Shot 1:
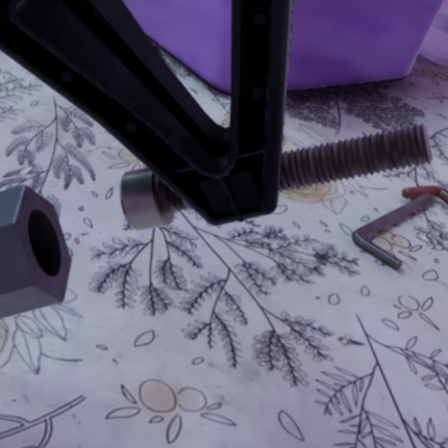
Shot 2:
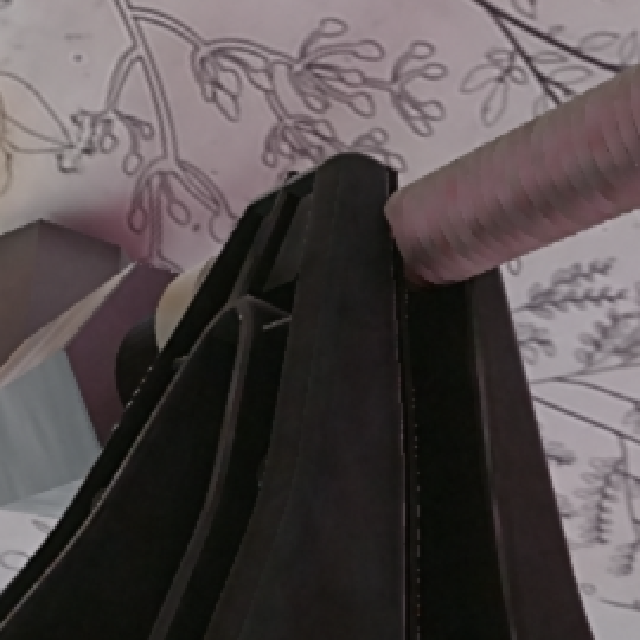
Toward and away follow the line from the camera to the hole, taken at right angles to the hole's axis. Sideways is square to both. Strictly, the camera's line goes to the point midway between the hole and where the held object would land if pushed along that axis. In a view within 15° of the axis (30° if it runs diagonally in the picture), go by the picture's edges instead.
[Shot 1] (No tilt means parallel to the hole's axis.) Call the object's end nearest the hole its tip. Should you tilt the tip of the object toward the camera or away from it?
toward
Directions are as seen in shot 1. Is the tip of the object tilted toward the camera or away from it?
away
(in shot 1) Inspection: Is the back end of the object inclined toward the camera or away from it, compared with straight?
The back end is inclined 3° toward the camera.
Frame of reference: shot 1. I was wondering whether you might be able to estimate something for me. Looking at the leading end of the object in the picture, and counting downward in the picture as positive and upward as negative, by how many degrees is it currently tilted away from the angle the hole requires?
-5°
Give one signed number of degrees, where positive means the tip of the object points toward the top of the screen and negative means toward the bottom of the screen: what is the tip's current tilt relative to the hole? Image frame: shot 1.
5
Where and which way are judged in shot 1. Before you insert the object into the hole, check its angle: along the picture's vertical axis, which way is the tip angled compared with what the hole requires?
Up
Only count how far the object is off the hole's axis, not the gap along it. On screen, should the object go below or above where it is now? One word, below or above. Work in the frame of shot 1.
below
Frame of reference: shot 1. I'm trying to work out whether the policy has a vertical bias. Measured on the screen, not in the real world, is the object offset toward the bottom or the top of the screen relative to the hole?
Top
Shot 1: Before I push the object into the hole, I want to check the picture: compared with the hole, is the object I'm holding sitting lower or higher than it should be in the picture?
higher
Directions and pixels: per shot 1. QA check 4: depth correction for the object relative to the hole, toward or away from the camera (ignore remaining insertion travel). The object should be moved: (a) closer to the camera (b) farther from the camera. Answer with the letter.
a
